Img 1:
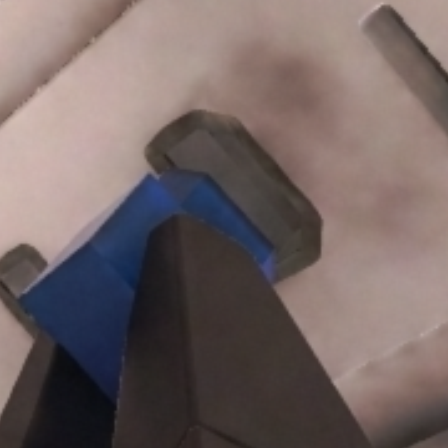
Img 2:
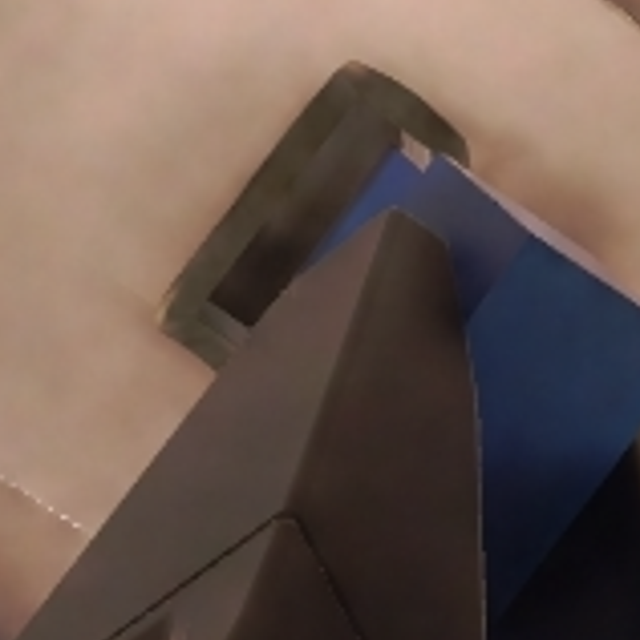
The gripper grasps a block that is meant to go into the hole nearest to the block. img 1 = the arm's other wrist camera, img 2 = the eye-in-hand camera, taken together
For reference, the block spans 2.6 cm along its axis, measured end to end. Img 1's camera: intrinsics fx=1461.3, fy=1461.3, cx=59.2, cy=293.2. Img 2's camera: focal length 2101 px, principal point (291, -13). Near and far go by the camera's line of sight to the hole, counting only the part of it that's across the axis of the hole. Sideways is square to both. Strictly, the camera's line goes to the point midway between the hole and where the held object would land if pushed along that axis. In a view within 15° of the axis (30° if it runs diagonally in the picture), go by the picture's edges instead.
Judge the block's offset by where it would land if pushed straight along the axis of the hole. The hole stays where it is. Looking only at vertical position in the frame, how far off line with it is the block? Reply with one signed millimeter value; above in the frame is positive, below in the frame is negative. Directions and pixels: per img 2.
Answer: -0.6 mm
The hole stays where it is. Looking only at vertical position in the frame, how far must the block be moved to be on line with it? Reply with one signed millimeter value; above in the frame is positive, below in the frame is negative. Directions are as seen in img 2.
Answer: +0.6 mm
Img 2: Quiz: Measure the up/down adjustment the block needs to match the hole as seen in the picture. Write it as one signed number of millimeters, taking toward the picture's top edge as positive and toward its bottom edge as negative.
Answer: +0.6 mm
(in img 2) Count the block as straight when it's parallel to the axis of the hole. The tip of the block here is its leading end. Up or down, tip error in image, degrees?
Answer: Up 3.4°
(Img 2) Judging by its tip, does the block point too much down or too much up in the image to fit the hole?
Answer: up
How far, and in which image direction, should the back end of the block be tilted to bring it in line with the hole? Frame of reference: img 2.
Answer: 3.8° to the left
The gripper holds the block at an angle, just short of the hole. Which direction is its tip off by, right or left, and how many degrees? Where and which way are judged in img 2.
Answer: Left, 3.8 degrees
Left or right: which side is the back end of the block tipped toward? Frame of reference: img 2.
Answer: Right
